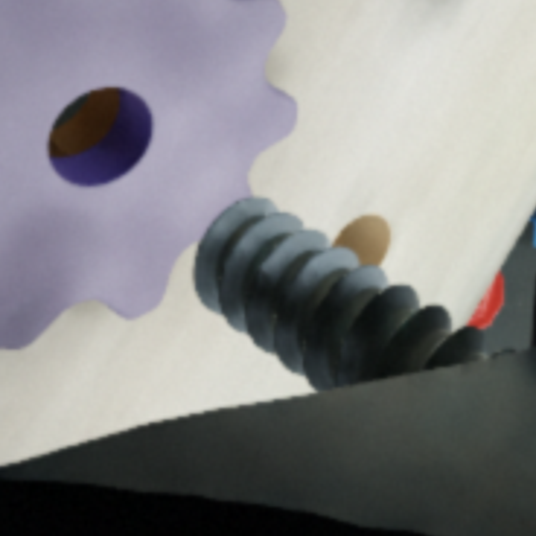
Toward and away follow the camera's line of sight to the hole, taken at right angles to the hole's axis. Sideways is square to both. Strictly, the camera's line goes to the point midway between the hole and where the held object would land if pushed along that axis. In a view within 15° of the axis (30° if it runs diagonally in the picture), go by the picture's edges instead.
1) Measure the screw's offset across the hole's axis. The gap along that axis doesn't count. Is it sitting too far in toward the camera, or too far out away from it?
Too far out away from it

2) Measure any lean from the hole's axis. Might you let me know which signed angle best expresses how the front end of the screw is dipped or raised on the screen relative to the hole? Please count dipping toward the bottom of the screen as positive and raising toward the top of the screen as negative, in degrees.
+4°

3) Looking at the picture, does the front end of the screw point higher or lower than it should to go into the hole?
lower

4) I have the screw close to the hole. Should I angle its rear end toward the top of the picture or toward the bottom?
Bottom

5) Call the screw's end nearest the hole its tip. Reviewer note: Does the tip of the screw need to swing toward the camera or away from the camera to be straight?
The tip needs to swing 3° away from the camera.

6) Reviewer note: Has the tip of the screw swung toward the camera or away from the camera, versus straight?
The tip has swung 3° toward the camera.
